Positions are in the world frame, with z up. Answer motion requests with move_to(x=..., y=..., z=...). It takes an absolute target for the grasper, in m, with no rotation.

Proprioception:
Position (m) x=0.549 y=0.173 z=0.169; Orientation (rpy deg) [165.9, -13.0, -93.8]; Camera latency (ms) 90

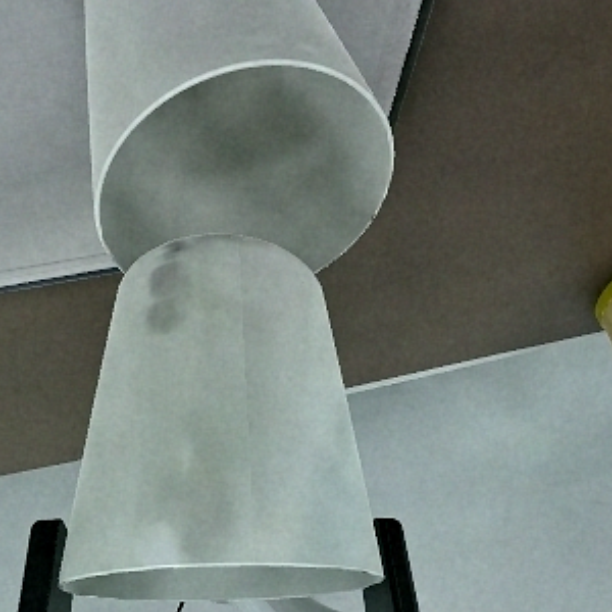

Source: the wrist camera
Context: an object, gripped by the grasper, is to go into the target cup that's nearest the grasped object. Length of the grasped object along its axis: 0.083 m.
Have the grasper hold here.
move_to(x=0.549, y=0.173, z=0.169)
